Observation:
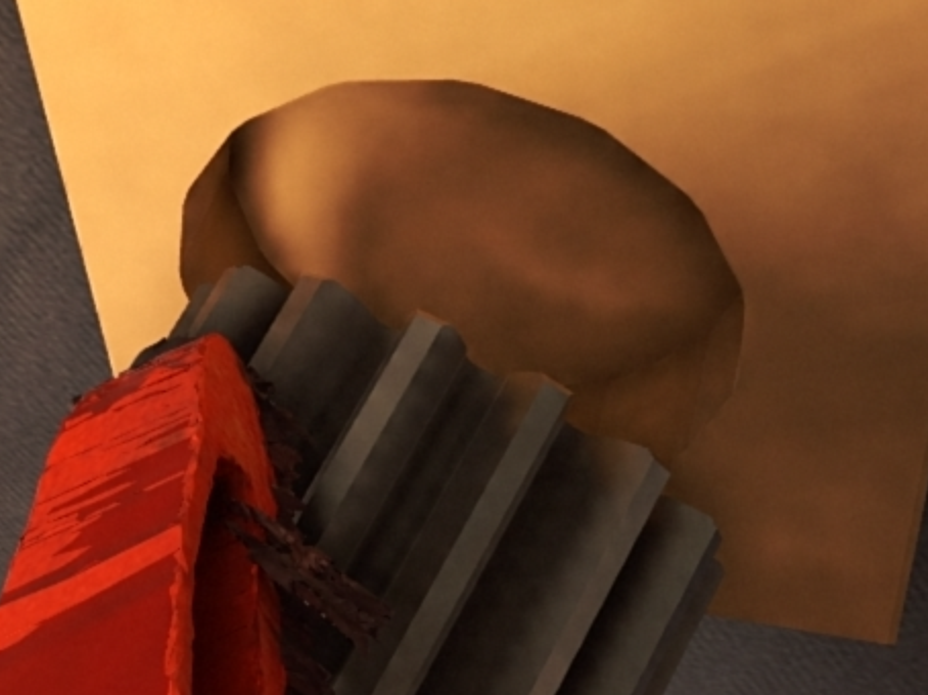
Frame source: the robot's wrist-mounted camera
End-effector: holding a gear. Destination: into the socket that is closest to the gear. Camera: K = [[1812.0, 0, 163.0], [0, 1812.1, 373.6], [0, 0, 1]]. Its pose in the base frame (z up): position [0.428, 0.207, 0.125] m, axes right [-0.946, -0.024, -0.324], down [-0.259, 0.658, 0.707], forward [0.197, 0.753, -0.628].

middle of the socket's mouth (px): (448, 309)
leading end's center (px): (452, 430)
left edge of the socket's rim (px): (177, 226)
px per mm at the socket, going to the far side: 9.1
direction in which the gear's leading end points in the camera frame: [0.51, -0.83, 0.23]
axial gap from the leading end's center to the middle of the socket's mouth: 11 mm
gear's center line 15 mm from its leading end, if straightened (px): (402, 592)
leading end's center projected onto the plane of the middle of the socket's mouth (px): (485, 323)
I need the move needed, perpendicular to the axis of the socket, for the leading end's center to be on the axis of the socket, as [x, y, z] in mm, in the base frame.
[3.0, -0.5, 0.0]
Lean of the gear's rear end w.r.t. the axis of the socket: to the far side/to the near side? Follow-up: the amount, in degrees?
far side, 24°
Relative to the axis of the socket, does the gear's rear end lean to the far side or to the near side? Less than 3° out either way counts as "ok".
far side
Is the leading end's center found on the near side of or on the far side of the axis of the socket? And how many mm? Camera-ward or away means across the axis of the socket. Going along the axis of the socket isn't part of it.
0 mm
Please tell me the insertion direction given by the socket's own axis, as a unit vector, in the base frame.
[0.00, 0.00, -1.00]
